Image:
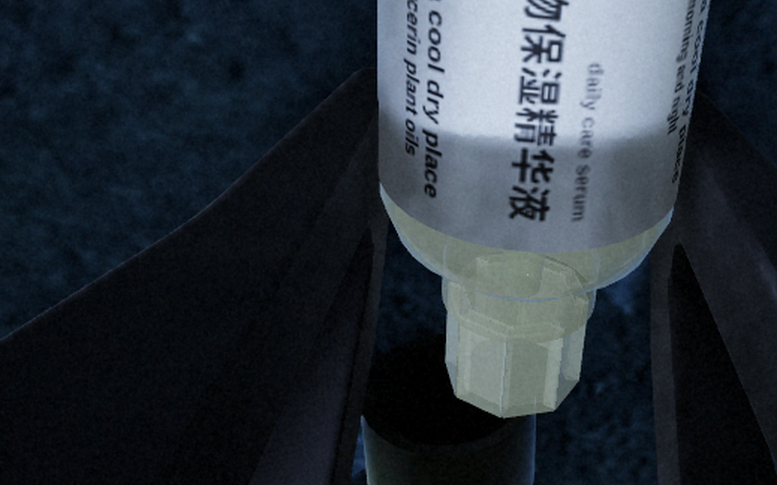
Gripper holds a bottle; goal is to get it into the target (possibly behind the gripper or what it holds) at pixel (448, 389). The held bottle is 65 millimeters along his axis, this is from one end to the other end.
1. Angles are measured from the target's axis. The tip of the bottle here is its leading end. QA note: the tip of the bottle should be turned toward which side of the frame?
Right

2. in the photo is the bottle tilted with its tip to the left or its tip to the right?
left

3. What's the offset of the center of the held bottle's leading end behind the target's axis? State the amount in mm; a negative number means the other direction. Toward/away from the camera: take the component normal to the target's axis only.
1

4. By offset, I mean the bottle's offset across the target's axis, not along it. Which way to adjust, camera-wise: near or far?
Near.

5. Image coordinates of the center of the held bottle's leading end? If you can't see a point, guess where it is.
[511, 370]

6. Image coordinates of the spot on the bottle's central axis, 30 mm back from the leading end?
[533, 111]

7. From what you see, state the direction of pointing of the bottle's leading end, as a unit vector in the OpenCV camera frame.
[-0.07, 0.87, 0.48]

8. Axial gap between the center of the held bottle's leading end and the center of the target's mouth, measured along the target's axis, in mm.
1 mm
